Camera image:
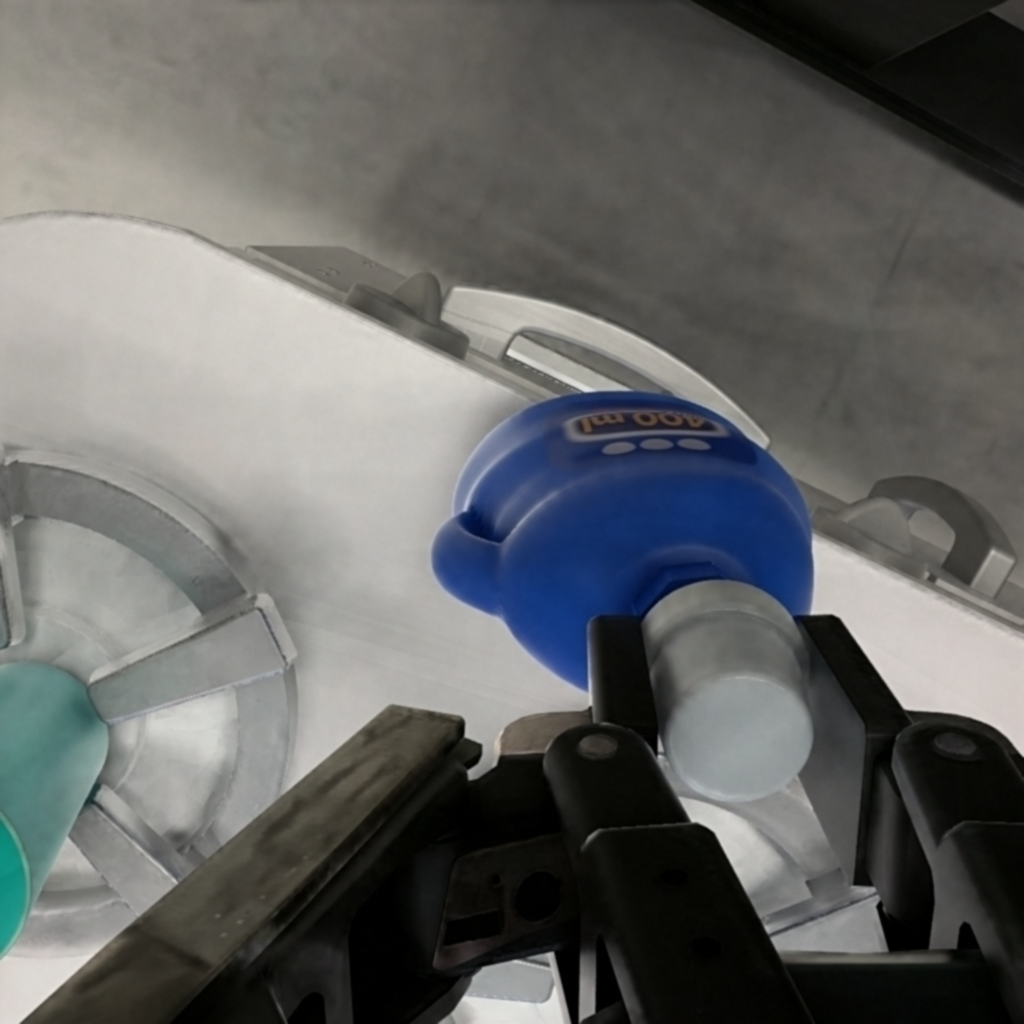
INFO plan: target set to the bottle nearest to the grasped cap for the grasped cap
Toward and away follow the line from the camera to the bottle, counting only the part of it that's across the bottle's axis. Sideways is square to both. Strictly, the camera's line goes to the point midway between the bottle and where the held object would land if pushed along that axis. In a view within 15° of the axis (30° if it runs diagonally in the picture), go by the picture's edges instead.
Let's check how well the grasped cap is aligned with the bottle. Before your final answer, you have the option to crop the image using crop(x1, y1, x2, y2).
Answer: crop(610, 510, 880, 780)
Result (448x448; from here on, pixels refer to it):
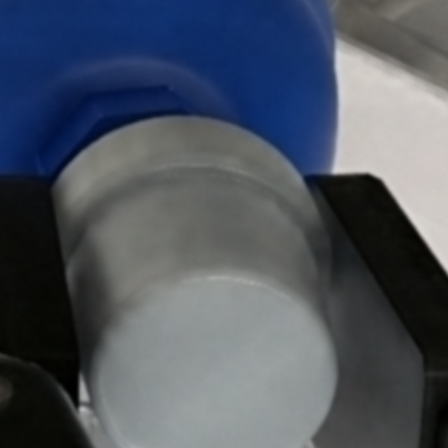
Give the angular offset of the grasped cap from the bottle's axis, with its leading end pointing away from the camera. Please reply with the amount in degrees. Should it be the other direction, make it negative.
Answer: -3.0
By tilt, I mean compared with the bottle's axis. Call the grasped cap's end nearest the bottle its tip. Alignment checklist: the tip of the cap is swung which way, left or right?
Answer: right
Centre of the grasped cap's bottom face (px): [175, 244]
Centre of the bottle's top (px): [149, 206]
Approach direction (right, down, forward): [-0.04, -0.22, 0.97]
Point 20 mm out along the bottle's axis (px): [196, 284]
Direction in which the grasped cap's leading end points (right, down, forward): [0.05, -0.33, 0.94]
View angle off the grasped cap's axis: 27.3°
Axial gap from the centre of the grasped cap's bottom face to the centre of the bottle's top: 10.4 mm
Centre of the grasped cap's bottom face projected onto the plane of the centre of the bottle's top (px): [152, 205]
